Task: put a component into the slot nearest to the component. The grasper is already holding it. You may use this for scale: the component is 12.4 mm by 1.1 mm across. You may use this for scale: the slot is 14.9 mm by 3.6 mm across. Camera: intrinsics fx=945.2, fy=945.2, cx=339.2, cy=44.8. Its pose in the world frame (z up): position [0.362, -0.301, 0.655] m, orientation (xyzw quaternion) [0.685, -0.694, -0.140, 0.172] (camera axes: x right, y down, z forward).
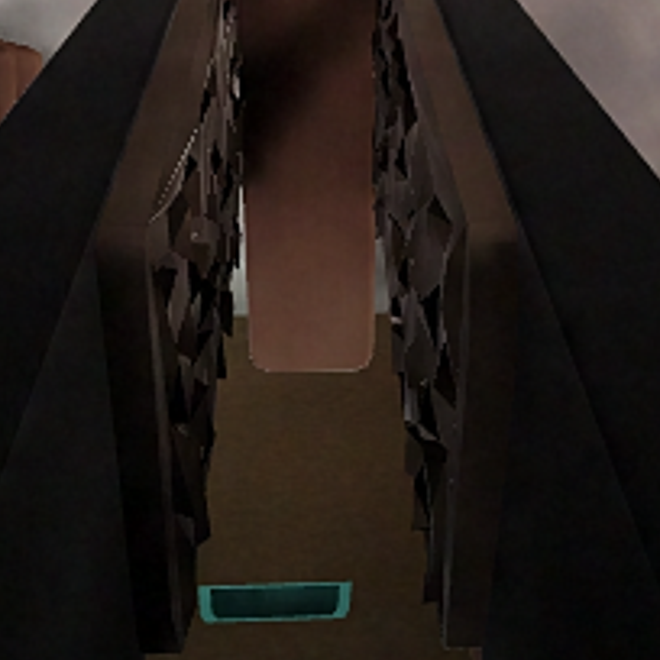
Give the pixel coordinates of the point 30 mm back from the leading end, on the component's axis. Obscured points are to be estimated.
(308, 99)

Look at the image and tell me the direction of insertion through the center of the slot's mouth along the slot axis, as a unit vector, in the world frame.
[-1.00, 0.02, 0.00]

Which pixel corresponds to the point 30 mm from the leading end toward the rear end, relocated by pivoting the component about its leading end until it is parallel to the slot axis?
(314, 109)

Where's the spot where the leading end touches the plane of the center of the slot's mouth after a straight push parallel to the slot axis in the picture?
(309, 589)

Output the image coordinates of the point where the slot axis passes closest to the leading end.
(271, 382)

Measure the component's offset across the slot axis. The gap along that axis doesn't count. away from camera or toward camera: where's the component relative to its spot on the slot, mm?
away from camera, 1.4 mm

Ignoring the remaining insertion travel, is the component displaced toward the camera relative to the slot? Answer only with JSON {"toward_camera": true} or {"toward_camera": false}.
{"toward_camera": false}

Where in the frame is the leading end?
(311, 371)

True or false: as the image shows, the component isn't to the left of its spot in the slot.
True

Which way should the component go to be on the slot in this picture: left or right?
left

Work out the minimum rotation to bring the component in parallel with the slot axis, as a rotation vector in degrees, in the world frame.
[0, -4, -1]

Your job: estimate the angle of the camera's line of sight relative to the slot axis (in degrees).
34.1 degrees

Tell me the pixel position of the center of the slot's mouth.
(275, 601)

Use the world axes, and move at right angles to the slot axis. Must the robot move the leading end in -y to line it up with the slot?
no

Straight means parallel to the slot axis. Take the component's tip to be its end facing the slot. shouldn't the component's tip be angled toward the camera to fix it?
no

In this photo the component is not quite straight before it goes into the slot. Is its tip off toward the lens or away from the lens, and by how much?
Toward the lens, 3.9°

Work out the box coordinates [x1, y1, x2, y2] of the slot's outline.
[210, 584, 338, 619]

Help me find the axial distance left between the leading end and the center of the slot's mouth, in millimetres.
33.2 mm

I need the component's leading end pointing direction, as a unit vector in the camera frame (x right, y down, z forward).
[0.00, 0.93, 0.37]

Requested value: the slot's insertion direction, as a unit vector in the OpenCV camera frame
[-0.02, 0.90, 0.43]
